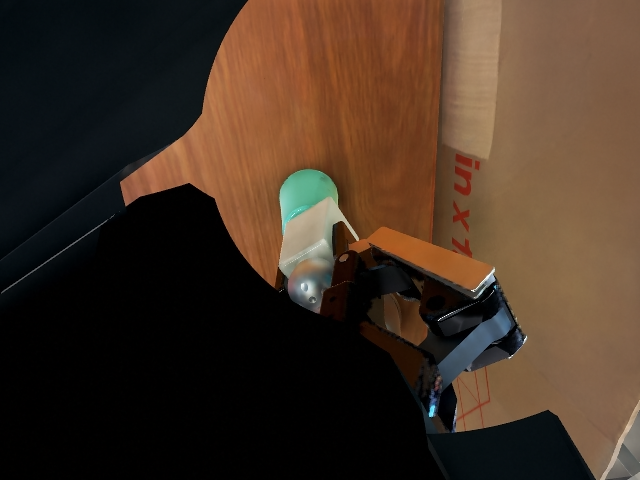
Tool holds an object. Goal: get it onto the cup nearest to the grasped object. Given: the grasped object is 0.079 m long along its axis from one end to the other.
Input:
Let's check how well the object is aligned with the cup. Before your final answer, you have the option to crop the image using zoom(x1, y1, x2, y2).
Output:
zoom(230, 160, 410, 340)
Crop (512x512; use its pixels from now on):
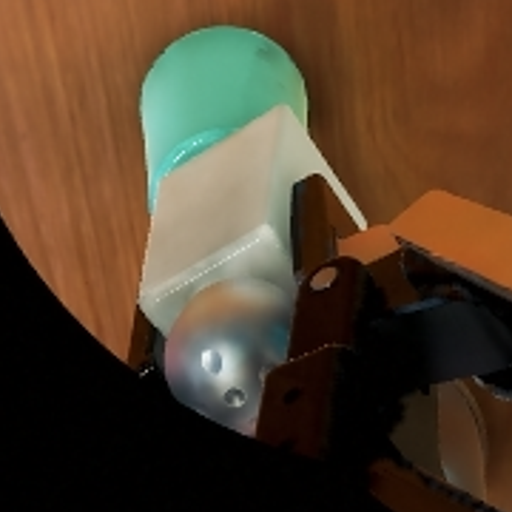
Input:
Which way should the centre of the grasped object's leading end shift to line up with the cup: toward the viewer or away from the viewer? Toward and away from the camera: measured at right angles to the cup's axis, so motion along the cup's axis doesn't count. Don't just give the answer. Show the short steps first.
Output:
Leading end at [262, 201], cup at [232, 207]
Gap along the axis ≈ 5.2 mm
Pushed straight on, it lands at [261, 192]
Its miss has a component of 11.7 px toward the viewer
Scale that way ≈ 3.84 px/mm
Offset = 11.7 / 3.84 = 3.0 mm
Answer: Away
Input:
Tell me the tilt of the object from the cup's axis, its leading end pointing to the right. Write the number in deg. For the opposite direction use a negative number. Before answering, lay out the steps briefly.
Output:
Leading end at [262, 201]
50 mm back along its center line: [247, 308]
If it were straight, that would be at [279, 319]
The difference has a component of 30.9 px to the left
At about 5.43 px/mm, that's 30.9 / 5.43 = 5.7 mm
Its rear end leans asin(5.7 / 50) = 7° that way, so its leading end points to the right
Answer: +7
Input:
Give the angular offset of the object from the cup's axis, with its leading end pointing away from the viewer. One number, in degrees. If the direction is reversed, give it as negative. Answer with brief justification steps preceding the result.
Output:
If it were straight, the object would be seen about 26° from end-on
It's seen about 23° from end-on
Its rear end leans 26 - 23 = 3° toward the viewer, so its leading end points away from the viewer
Answer: +3
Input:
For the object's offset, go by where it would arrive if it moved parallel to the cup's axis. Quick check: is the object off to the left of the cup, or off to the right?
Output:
It's off to the right.
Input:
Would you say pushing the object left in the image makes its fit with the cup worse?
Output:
No
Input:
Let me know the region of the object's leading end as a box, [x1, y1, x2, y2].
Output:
[155, 99, 369, 295]
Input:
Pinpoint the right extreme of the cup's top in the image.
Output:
[313, 198]
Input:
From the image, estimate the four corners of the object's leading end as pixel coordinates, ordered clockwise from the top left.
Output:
[155, 179], [285, 99], [369, 223], [242, 295]
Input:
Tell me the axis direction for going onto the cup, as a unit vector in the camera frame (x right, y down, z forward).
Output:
[-0.06, -0.46, 0.89]
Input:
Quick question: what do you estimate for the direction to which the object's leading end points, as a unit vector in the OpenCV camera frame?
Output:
[0.06, -0.41, 0.91]
